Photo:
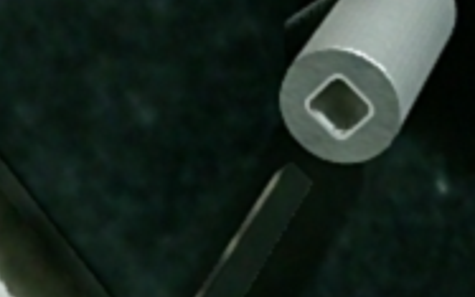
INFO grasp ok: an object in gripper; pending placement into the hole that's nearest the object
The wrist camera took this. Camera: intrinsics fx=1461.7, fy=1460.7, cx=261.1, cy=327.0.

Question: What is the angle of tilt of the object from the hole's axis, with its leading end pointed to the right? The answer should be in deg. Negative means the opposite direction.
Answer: -1

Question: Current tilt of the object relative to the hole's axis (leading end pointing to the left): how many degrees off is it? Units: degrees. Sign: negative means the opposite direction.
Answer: 1

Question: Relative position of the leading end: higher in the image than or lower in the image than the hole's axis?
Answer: Higher

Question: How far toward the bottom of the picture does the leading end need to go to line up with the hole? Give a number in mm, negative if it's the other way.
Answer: 3

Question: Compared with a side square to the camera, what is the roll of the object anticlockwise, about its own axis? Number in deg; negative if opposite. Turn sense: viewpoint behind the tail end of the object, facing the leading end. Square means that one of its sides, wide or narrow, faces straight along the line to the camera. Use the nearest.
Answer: -15
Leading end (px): [293, 178]
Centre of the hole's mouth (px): [339, 107]
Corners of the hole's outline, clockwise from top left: [305, 104], [337, 74], [373, 110], [340, 138]
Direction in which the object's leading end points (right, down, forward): [0.30, -0.54, 0.79]
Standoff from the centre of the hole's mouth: 36 mm
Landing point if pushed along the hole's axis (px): [348, 93]
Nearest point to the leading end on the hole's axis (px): [284, 193]
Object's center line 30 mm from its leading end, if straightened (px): [239, 264]
